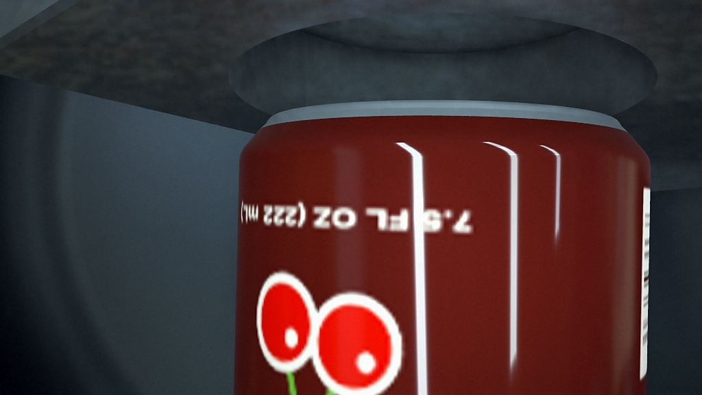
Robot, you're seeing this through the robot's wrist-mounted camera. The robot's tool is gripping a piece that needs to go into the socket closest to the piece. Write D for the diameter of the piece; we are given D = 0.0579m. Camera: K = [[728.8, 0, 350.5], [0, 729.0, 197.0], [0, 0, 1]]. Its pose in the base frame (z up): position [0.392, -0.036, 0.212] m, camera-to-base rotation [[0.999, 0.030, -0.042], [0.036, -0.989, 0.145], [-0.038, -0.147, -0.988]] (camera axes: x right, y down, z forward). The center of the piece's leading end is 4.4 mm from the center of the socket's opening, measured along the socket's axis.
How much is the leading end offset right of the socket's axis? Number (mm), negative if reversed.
1

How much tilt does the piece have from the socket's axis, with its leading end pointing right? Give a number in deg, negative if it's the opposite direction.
0

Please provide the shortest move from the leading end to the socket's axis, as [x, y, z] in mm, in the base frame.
[-0.6, 0.0, 0.2]

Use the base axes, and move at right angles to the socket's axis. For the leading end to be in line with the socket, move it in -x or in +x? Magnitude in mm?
1 mm -x

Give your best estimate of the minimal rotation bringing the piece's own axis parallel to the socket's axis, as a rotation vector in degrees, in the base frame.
[-8, 0, 0]

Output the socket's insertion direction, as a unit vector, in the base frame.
[0.00, 1.00, 0.00]

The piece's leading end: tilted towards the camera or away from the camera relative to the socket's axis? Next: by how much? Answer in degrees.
8 degrees towards

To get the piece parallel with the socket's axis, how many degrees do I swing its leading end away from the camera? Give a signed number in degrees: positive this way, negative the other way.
8

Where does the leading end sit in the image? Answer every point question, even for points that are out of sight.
(439, 123)

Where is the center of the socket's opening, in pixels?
(435, 94)

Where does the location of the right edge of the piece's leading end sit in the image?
(620, 125)

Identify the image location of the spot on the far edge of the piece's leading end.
(438, 139)

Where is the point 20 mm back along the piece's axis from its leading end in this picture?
(436, 259)

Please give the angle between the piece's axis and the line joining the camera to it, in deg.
84

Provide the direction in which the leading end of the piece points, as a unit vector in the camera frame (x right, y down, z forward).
[0.02, -1.00, 0.01]

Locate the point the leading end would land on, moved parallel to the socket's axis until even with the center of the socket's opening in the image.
(439, 94)
